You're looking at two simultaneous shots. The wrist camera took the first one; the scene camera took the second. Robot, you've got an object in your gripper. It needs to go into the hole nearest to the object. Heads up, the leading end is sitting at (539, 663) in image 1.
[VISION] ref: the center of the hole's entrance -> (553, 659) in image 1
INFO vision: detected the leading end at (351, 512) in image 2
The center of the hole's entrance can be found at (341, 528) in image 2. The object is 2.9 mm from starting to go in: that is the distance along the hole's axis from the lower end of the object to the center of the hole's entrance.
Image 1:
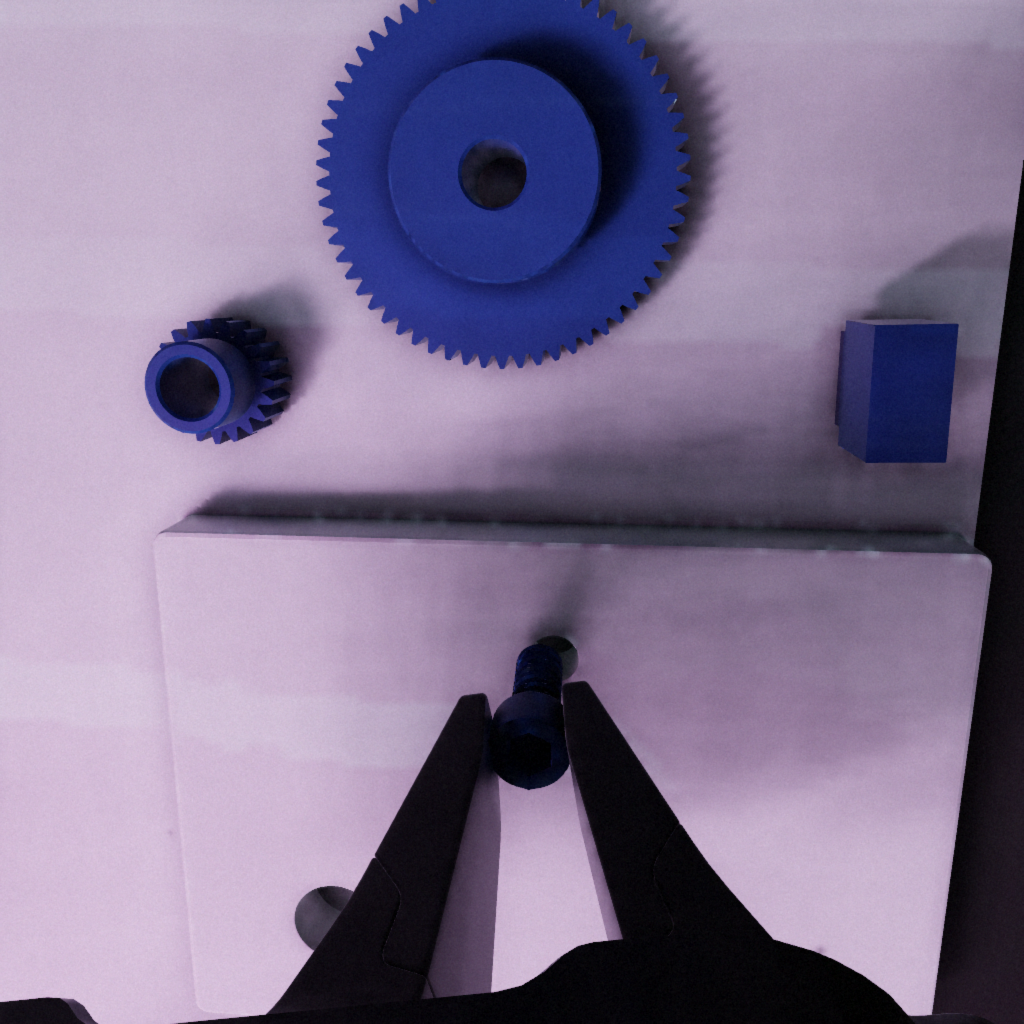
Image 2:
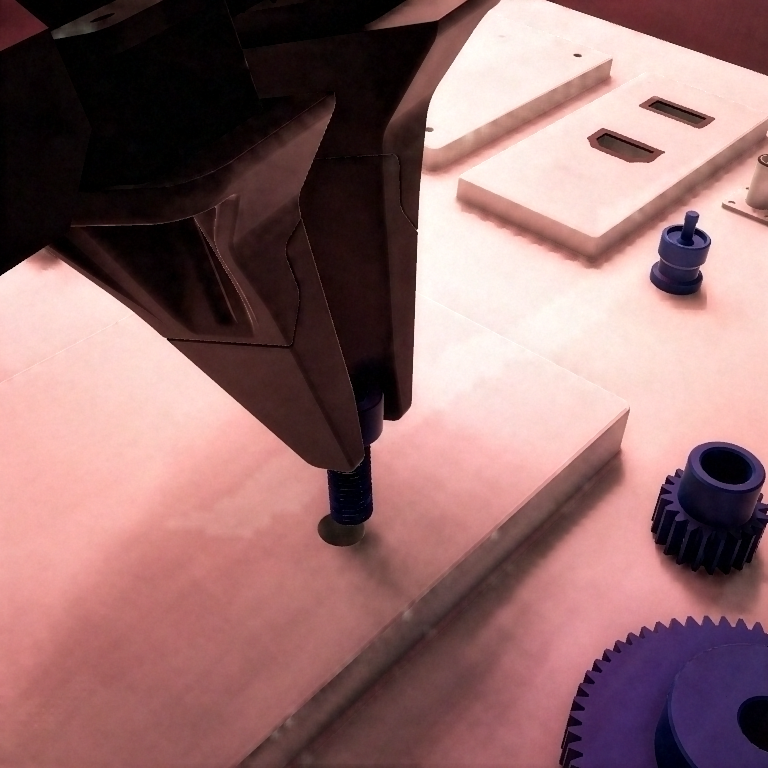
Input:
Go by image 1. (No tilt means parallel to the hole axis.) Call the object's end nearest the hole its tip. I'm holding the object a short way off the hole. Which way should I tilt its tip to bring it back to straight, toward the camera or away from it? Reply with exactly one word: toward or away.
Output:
away
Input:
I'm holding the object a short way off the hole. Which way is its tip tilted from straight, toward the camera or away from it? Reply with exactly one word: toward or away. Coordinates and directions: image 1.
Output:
toward
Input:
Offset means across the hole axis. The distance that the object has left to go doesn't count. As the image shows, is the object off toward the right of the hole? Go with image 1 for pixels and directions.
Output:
No
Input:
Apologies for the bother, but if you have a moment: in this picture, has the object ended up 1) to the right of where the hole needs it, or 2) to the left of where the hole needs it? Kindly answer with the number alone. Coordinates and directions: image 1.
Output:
2
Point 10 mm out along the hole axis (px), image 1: (551, 682)
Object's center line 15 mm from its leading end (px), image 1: (534, 706)
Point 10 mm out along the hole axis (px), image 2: (343, 491)
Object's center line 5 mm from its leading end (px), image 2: (351, 493)
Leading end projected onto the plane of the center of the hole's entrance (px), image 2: (351, 523)
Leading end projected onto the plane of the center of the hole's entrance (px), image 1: (540, 656)
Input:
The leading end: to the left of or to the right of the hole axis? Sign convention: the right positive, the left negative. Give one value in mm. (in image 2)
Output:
1.8
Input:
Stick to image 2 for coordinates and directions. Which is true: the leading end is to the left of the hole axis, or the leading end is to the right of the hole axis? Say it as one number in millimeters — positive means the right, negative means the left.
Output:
1.8
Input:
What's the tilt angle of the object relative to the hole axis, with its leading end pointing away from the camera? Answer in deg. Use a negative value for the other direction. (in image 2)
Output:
-3.1
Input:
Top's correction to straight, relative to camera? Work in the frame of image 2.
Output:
3.1° toward the camera.
